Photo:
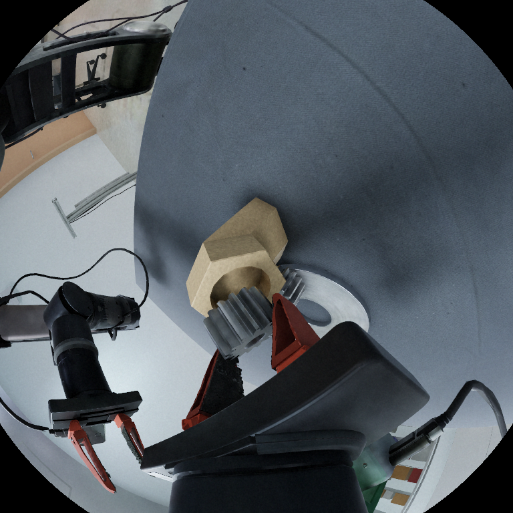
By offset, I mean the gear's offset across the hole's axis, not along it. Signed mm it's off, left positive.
10 mm

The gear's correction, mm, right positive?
10 mm

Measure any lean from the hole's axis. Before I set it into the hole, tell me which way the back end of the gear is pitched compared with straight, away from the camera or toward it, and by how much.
Away from the camera by 21°

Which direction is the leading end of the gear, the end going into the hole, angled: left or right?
left

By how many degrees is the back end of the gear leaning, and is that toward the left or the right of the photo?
8°, toward the right.
